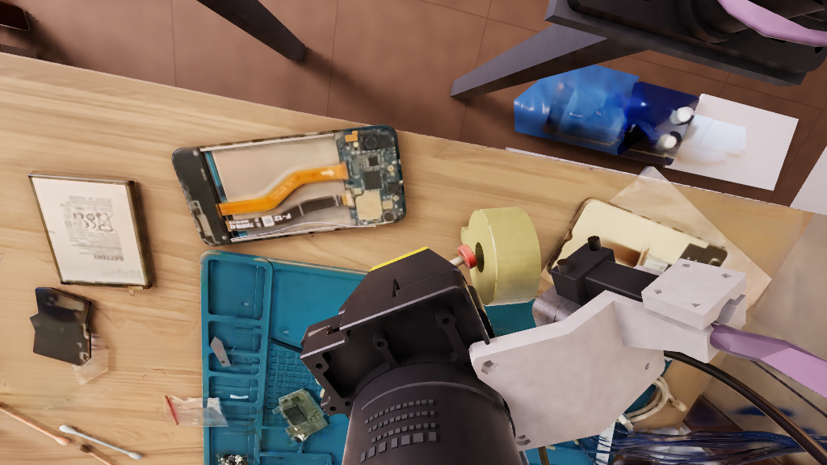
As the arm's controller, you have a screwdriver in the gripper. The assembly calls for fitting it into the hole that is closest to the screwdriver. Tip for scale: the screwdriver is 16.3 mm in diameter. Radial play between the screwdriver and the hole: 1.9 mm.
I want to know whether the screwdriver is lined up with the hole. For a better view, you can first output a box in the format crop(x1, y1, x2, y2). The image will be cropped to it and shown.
crop(430, 210, 530, 310)
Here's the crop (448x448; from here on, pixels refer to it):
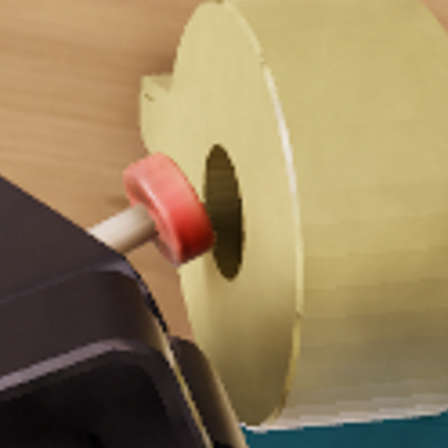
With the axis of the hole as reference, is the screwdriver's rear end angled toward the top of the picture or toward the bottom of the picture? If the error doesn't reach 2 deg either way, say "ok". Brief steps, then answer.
Leading end at (187, 198)
10 mm back along its center line: (128, 230)
If it were straight, that would be at (120, 204)
The difference has a component of 27.0 px toward the bottom of the picture
At about 6.84 px/mm, that's 27.0 / 6.84 = 3.9 mm
Its rear end leans asin(3.9 / 10) = 23° that way, so its leading end points toward the top of the picture
So: Down
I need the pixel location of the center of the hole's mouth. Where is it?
(222, 212)
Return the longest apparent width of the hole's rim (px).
138 px
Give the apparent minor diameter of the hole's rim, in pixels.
39 px
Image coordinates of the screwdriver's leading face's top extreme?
(160, 149)
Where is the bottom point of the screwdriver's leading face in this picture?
(214, 248)
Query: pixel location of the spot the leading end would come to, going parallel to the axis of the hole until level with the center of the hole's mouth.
(221, 196)
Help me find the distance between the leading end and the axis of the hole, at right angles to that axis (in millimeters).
2.4 mm
